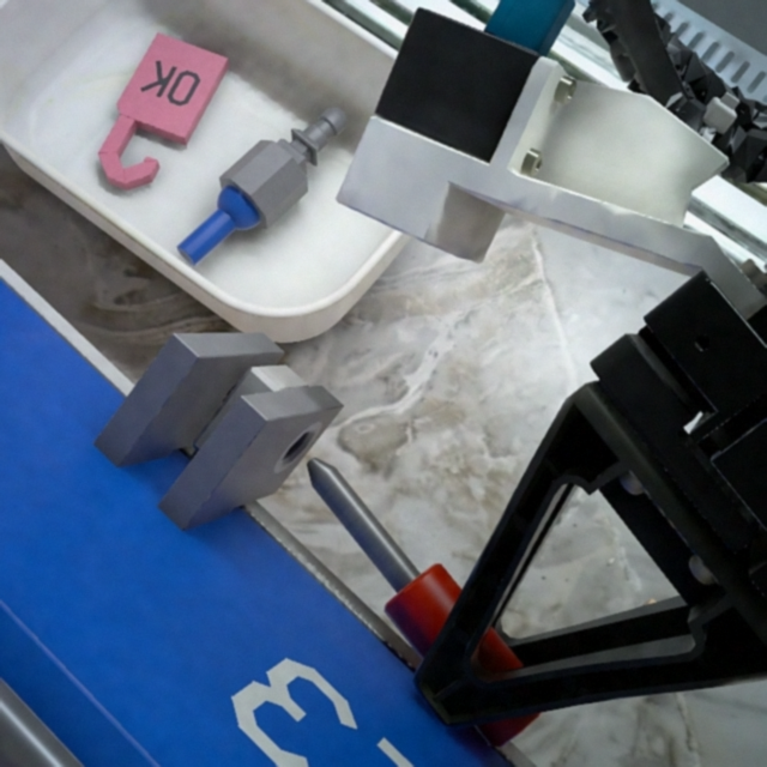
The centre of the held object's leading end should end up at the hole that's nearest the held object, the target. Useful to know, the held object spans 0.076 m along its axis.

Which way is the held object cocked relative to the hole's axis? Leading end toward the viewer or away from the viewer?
Toward
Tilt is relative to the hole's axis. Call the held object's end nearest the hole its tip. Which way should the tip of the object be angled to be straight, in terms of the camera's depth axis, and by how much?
Away from the camera, 2°
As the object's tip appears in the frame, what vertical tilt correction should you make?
Tip tilted down
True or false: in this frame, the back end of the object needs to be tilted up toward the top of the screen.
True
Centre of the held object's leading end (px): x=310, y=460
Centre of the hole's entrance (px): x=297, y=447
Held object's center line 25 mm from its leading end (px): x=377, y=544
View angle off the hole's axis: 77°
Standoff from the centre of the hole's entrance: 4.6 mm
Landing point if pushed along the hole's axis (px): x=296, y=447
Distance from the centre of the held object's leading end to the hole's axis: 1.0 mm
